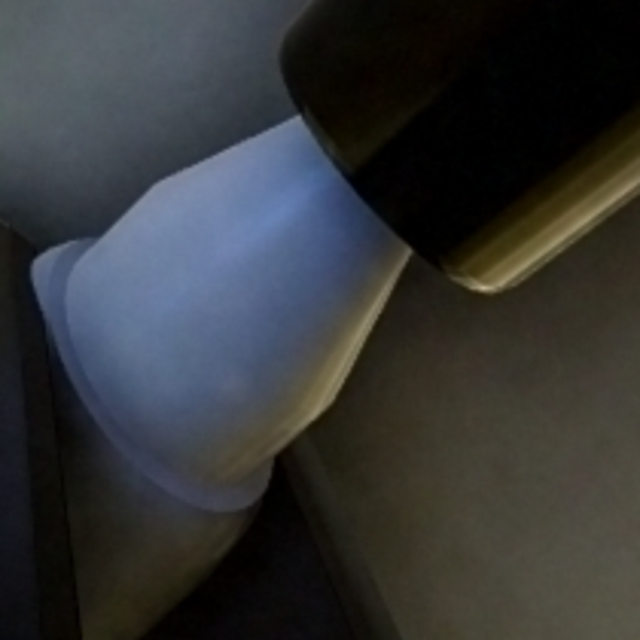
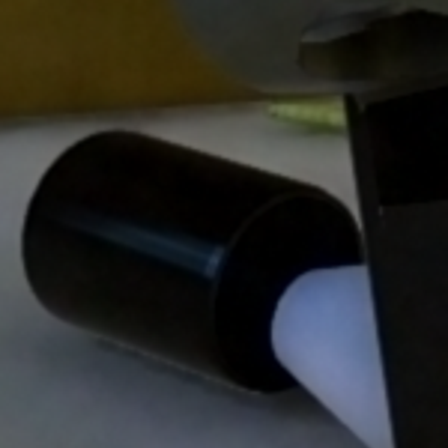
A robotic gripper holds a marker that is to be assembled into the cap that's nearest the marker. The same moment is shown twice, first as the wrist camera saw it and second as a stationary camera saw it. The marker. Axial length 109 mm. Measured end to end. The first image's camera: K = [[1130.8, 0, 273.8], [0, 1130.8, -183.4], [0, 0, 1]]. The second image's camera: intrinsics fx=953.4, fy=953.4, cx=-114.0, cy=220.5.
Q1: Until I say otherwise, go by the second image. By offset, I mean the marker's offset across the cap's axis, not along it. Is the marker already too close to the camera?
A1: No

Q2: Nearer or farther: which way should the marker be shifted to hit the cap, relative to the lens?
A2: Nearer

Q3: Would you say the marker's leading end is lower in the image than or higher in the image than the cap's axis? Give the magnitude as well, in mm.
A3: lower, 1.5 mm

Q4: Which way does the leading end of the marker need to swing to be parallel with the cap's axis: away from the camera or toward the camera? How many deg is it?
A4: 0°
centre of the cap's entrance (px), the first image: (392, 154)
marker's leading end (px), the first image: (373, 162)
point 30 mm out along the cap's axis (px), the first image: (6, 516)
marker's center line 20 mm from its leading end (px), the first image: (119, 405)
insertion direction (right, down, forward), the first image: [0.69, -0.71, -0.16]
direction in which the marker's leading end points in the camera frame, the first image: [0.69, -0.71, -0.14]
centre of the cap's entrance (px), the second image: (290, 292)
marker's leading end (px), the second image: (312, 321)
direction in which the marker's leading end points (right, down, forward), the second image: [-0.41, -0.18, 0.89]
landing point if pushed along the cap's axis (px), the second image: (294, 315)
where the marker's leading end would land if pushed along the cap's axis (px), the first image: (395, 142)

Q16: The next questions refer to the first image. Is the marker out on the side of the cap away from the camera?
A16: Yes

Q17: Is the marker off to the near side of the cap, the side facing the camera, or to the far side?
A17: far
